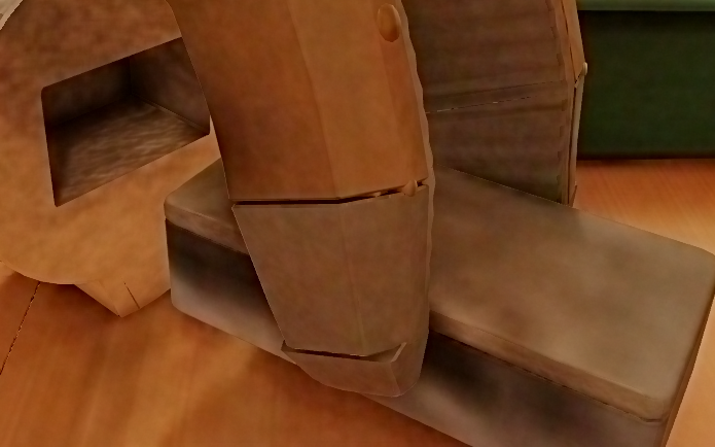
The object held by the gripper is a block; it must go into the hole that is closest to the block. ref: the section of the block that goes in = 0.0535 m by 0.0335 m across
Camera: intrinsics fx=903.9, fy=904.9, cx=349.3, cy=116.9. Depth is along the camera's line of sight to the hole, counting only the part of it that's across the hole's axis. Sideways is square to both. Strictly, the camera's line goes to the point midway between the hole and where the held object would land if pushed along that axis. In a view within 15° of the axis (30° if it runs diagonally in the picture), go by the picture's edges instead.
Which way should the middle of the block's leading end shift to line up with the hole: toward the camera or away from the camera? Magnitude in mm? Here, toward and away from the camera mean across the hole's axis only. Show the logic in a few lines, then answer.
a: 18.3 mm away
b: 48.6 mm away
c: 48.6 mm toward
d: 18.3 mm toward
Leading end at (225, 203), hole at (134, 113)
Gap along the axis ≈ 28.5 mm
Pushed straight in, it lands at (157, 165)
Its miss has a component of 45.5 px away from the camera
Scale that way ≈ 2.48 px/mm
Offset = 45.5 / 2.48 = 18.3 mm
Final answer: d

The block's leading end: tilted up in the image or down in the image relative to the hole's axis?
Down

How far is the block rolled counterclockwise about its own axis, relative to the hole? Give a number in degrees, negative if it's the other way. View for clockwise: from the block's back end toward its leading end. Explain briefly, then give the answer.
Across its leading end, its midline runs from (223, 151) to (228, 252)
Matched to the hole, that would run from (224, 151) to (227, 253)
So it's rolled about 1° counterclockwise
Final answer: 1

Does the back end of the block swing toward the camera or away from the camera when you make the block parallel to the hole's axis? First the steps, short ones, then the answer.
Leading end at (225, 203)
50 mm back along its center line: (386, 266)
If it were straight, that would be at (369, 283)
The difference has a component of 9.5 px away from the camera
At about 1.84 px/mm, that's 9.5 / 1.84 = 5.2 mm
Its back end leans asin(5.2 / 50) = 6° that way, so its leading end points toward the camera
Final answer: Toward

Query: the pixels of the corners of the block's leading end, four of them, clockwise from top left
(158, 197), (278, 112), (279, 208), (167, 303)

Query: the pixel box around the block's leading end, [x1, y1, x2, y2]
[158, 112, 279, 303]

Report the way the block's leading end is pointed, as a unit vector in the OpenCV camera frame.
[-0.86, -0.27, 0.43]
